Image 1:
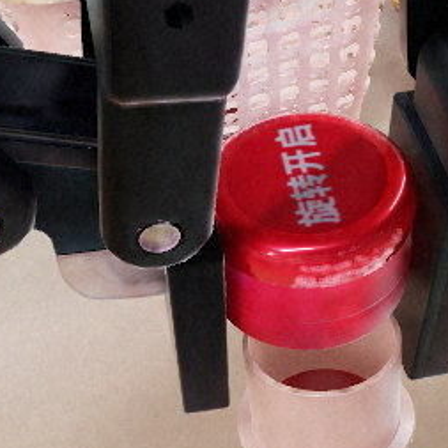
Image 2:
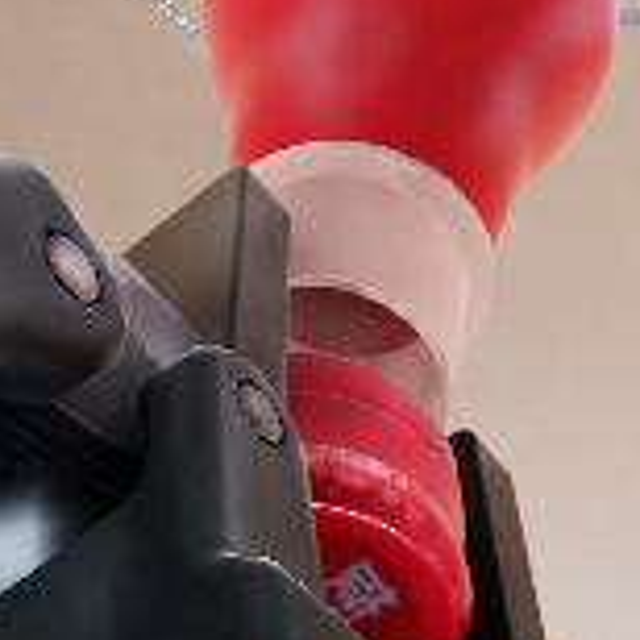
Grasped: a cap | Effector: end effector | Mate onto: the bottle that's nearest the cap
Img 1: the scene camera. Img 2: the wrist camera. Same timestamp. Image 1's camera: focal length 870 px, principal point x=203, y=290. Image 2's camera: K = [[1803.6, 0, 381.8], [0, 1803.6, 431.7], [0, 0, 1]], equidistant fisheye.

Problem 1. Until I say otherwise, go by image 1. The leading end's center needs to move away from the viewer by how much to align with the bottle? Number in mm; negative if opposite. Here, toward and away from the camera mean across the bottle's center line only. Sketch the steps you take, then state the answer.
Image 1: leading end at x=305, y=271, bottle at x=321, y=336
Image 2: leading end at x=293, y=488, bottle at x=320, y=385
Let g be the gap along the axis, d the offset away from image 1's camera, and s the offset to the right in image 1
s ≈ -1.9 mm
In image 1 it looks 9.3 mm out along the axis: 0.72 g + 0.69 d + 0.01 s = 9.3
In image 2 it looks -0.2 mm across the axis (right is positive): -0.79 d - 0.61 s = -0.2
Solving: g = 11.3 mm, d = 1.7 mm
Final answer: -1.7
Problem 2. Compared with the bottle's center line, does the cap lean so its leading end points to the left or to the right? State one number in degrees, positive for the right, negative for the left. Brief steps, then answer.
Leading end at x=305, y=271
10 mm back along its center line: x=305, y=223
If it were straight, that would be at x=302, y=214
The difference has a component of 2.9 px to the right
At about 7.5 px/mm, that's 2.9 / 7.5 = 0.4 mm
Its rear end leans asin(0.4 / 10) = 2° that way, so its leading end points to the left
Final answer: -2
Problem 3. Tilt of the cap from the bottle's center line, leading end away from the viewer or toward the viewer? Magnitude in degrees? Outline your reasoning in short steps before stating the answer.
Leading end at x=305, y=271
10 mm back along its center line: x=305, y=223
If it were straight, that would be at x=302, y=214
The difference has a component of 8.4 px toward the viewer
At about 4.42 px/mm, that's 8.4 / 4.42 = 1.9 mm
Its rear end leans asin(1.9 / 10) = 11° that way, so its leading end points away from the viewer
Final answer: 11° away
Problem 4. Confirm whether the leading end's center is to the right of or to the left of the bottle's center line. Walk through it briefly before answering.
Leading end at x=305, y=271, bottle at x=321, y=336
Gap along the axis ≈ 11.3 mm
Pushed straight on, it lands at x=308, y=328
Its miss has a component of 12.5 px to the left
Scale that way ≈ 6.72 px/mm
Offset = 12.5 / 6.72 = 1.9 mm
Final answer: left
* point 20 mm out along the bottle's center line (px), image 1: x=317, y=229
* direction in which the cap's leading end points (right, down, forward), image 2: [-0.03, -0.55, 0.84]
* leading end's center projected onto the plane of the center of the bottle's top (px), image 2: x=313, y=406
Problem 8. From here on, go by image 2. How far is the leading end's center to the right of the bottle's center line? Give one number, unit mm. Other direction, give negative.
-0.2
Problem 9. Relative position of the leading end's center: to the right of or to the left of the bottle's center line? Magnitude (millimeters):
0.2 mm left
